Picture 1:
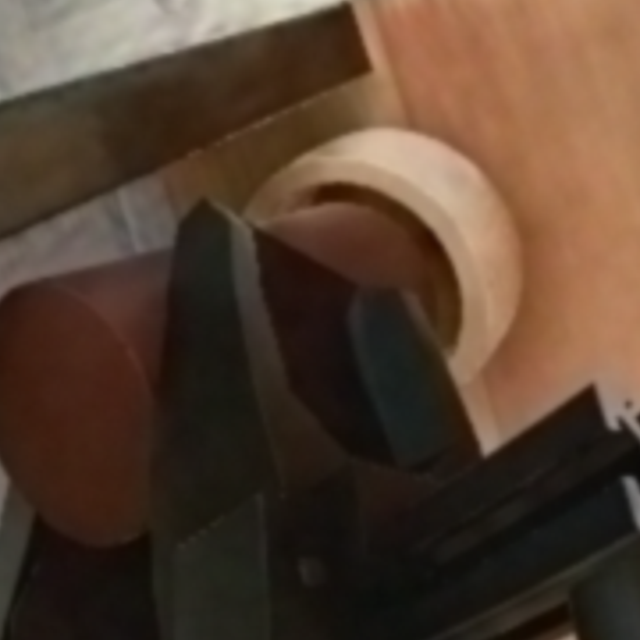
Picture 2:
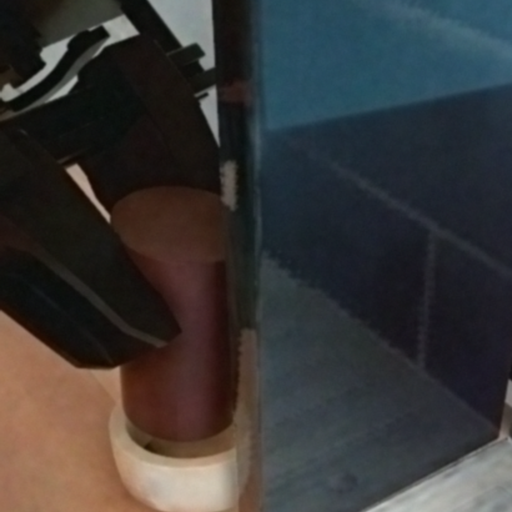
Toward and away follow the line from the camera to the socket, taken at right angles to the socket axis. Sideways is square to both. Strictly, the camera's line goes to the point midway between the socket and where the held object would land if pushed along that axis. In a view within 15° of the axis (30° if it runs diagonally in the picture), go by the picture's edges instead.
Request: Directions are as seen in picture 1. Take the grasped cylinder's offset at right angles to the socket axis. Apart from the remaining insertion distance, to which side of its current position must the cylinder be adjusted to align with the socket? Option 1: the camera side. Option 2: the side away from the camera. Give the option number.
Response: 2
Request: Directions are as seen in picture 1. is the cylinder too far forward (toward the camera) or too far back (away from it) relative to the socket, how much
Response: too far forward, 3.3 mm
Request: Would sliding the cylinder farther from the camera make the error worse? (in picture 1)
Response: No
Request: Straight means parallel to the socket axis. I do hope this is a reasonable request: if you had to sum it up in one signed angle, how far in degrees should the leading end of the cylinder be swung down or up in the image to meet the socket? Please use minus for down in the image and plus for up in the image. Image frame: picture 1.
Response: +10°
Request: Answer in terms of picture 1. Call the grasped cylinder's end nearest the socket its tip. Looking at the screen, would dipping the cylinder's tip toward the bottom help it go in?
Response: No
